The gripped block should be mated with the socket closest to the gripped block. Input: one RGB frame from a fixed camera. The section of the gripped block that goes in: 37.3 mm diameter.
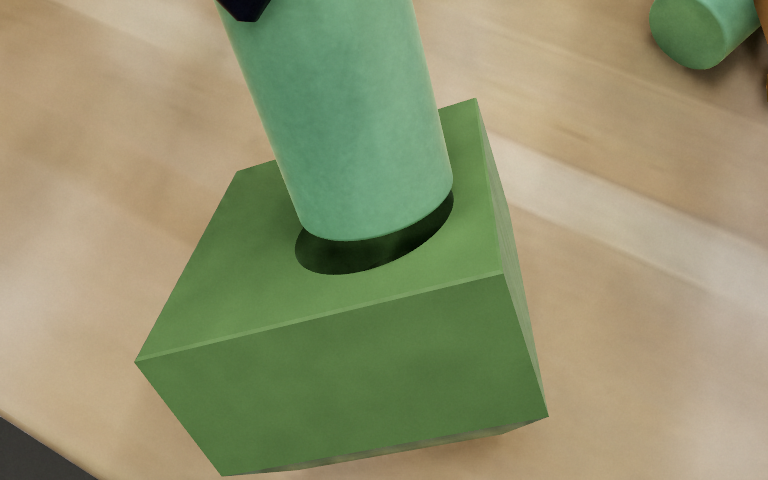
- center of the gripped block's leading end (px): [375, 197]
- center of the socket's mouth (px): [372, 220]
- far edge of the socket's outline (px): [358, 187]
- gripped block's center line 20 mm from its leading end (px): [351, 120]
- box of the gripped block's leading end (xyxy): [301, 157, 453, 243]
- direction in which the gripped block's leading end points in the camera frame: [0.26, 0.80, 0.53]
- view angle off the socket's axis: 61.5°
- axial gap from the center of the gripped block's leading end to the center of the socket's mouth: 5.0 mm
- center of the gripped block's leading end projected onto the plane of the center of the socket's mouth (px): [383, 214]

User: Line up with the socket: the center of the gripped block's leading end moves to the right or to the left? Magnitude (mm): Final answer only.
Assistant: 3.0 mm left

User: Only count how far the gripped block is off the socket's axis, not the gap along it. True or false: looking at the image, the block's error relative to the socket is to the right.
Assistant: True

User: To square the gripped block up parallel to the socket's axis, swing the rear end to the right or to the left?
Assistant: left

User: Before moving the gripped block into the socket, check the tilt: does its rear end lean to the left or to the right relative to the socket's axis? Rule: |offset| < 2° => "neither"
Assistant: right

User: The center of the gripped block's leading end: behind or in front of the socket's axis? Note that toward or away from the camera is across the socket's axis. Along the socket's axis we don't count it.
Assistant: behind

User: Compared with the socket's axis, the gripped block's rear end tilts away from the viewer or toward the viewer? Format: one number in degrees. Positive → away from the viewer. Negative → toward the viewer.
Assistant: -1.9

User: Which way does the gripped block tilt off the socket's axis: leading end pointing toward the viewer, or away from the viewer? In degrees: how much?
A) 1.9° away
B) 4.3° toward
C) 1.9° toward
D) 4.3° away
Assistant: A
